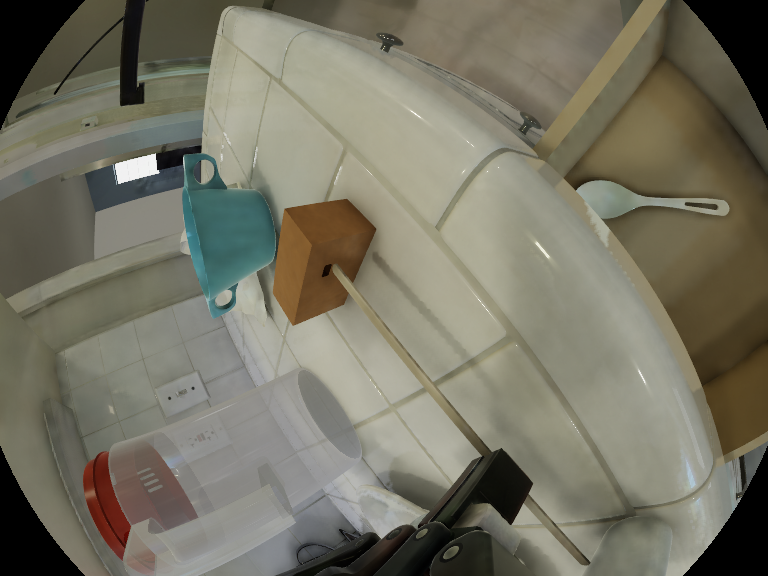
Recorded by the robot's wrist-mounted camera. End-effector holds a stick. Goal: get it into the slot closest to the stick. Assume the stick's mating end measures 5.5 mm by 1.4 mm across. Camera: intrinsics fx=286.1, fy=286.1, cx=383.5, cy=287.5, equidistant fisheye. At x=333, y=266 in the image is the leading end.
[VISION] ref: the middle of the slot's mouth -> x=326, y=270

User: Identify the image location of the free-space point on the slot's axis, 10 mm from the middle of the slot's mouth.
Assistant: x=338, y=286
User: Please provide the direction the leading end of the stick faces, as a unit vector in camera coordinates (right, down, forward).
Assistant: [-0.60, -0.71, 0.36]
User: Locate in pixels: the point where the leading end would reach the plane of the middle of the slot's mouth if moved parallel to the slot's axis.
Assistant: x=329, y=261
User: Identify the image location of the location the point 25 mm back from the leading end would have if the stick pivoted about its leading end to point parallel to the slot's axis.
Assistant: x=367, y=308
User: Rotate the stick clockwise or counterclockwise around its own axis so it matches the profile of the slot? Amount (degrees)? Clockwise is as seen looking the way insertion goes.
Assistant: Can't tell exactly from this view: probably between 14° clockwise and 23° counterclockwise. I'd look again from closer, or from another side.
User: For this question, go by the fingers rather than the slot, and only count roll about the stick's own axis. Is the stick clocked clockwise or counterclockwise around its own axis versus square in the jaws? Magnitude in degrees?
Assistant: Unclear from this view: somewhere between 7° clockwise and 31° counterclockwise. I'd look again from closer, or from another side.
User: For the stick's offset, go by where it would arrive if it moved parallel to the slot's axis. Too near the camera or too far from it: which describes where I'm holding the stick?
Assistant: Too near the camera.
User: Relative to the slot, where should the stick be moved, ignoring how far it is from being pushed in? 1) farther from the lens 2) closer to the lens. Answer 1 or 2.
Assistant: 1
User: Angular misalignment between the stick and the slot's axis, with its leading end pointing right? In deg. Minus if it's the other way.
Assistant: 0
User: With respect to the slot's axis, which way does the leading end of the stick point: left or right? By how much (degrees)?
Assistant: 0°
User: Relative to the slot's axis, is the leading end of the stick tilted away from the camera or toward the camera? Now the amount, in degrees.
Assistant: 1° away
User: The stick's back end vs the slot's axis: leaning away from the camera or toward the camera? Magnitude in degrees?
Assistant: 1° toward
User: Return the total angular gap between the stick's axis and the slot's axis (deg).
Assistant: 1
